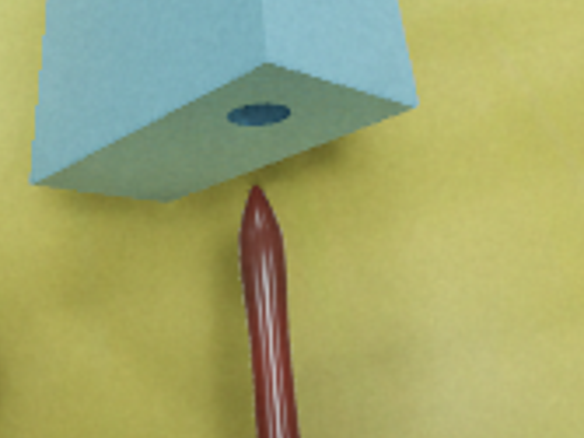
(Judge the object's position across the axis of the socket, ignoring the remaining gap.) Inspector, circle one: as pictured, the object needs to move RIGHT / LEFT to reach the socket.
Right
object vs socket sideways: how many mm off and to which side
1.2 mm, left
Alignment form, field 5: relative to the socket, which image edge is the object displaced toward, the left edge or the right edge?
Left edge
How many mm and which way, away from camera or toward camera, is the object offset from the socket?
9.4 mm toward the camera.
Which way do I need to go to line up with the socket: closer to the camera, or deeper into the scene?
Deeper into the scene.
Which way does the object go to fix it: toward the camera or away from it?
Away from the camera, 9.4 mm.
